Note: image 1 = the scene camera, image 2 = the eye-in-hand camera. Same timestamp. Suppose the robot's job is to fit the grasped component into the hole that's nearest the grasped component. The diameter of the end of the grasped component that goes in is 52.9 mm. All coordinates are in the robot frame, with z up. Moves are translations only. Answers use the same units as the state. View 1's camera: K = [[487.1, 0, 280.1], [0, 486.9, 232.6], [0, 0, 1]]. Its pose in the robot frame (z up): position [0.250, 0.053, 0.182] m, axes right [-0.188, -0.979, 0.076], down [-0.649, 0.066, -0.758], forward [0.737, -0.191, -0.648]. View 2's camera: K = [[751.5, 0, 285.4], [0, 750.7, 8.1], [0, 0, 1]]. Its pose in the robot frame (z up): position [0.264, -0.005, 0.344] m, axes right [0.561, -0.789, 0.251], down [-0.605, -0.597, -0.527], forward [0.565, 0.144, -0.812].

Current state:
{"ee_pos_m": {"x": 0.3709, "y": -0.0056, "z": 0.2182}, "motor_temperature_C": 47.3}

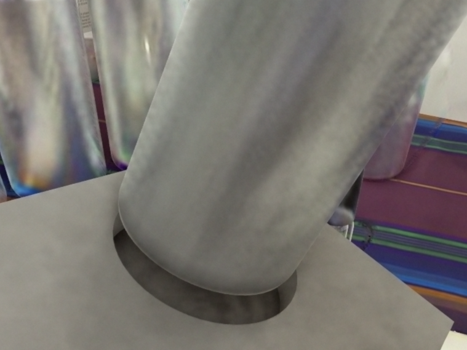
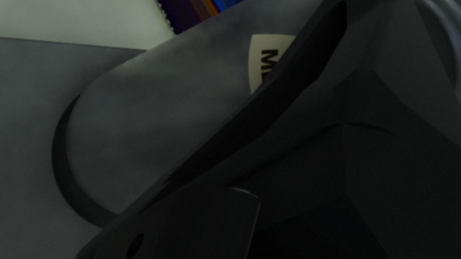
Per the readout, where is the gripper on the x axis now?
0.3709 m

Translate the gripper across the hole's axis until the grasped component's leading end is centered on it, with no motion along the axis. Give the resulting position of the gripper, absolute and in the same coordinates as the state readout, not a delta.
{"x": 0.3665, "y": -0.0067, "z": 0.2178}

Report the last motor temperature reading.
47.3 C

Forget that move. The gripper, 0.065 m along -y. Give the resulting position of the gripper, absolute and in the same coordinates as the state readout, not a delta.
{"x": 0.3709, "y": -0.0706, "z": 0.2182}
